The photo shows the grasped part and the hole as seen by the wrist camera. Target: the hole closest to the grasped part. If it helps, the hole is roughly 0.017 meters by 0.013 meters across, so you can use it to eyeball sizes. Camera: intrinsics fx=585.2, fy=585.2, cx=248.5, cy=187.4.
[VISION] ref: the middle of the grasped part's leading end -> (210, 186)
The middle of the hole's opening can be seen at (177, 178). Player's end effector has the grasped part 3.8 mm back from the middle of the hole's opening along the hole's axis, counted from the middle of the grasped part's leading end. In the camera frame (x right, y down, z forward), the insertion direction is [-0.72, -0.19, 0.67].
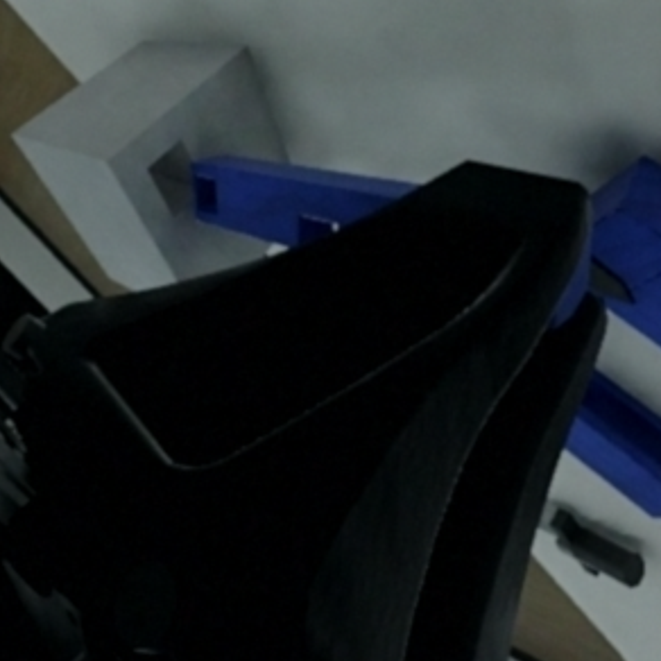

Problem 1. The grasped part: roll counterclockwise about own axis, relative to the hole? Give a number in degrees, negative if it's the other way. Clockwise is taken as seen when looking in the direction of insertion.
-27
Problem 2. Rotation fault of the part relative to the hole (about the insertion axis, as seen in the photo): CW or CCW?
CW
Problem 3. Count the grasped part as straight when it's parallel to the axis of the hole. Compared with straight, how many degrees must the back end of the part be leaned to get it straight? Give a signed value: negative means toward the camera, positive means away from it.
+6°
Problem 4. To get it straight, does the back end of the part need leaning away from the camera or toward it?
Away from the camera
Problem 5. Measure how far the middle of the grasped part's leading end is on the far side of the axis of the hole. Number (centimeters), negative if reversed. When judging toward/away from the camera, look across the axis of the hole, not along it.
0.87
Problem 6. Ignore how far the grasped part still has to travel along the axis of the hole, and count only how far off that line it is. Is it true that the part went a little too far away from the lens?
Yes
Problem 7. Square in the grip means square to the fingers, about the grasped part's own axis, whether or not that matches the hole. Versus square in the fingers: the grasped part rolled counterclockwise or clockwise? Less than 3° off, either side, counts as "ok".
Clockwise
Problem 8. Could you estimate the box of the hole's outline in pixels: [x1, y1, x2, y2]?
[146, 138, 205, 218]
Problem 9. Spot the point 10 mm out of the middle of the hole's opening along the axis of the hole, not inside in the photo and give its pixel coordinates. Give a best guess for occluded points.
(202, 186)
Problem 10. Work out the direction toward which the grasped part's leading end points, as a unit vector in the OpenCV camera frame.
[-0.65, -0.14, 0.75]
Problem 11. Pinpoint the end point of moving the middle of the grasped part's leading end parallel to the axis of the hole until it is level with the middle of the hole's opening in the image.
(201, 184)
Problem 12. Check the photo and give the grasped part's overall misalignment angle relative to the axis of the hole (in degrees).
7°
